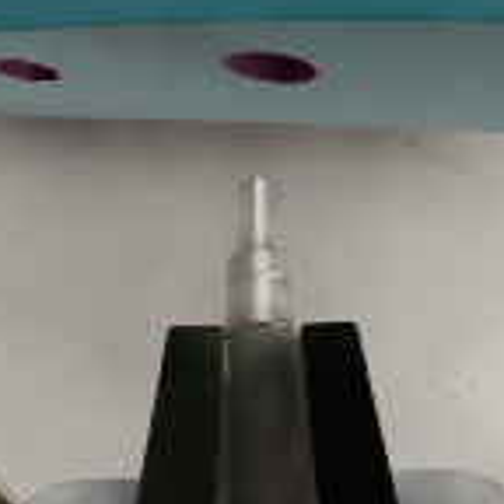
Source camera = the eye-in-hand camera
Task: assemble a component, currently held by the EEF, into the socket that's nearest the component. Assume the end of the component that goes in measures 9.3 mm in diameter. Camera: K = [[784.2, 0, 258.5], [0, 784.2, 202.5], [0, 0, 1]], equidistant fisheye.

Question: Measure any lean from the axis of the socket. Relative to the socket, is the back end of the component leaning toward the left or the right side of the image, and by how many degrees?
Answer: Toward the right side, 8 degrees
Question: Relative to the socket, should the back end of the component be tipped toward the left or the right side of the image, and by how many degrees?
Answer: Toward the left side, 8 degrees
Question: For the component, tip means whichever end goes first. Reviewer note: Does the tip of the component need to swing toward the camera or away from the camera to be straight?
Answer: The tip needs to swing 18° toward the camera.
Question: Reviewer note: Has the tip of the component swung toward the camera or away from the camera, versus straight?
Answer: The tip has swung 18° away from the camera.
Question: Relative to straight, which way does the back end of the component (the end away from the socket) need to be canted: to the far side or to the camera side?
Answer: Far side
